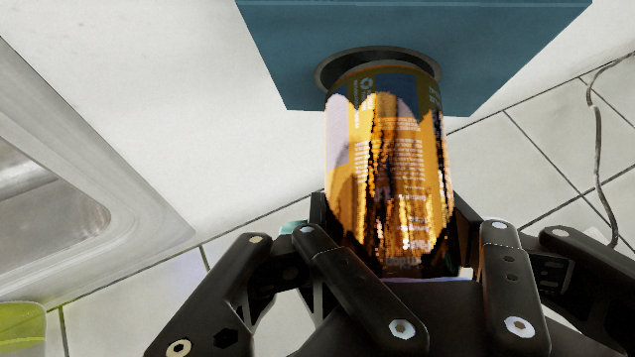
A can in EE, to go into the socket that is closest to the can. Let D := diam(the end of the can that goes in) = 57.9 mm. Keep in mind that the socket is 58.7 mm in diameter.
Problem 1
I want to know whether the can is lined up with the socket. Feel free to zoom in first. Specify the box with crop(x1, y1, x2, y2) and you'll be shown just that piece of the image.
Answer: crop(220, 17, 560, 357)
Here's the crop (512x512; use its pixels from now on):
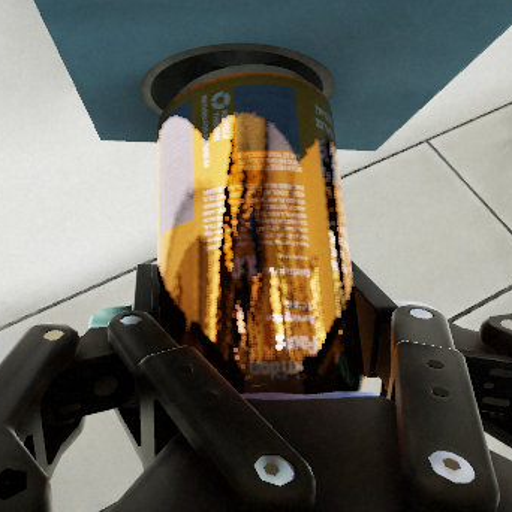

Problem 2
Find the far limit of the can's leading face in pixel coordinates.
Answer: (239, 142)

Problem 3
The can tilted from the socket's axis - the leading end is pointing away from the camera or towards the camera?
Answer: away

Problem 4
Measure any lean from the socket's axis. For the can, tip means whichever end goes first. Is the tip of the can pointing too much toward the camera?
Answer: No

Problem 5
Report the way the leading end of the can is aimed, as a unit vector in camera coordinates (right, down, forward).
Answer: [0.00, -0.96, 0.30]

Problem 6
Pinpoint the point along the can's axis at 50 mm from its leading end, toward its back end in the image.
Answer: (249, 245)

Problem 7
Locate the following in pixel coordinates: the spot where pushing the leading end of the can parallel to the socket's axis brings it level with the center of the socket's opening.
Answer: (241, 94)

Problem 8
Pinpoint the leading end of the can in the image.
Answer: (240, 107)

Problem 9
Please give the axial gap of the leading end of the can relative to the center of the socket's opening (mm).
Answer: 4.8 mm

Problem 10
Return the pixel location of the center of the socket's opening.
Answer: (234, 95)

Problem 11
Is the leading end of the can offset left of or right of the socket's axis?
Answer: right

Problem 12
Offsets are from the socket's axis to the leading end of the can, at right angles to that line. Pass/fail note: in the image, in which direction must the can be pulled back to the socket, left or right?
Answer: Left

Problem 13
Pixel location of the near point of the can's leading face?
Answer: (242, 62)
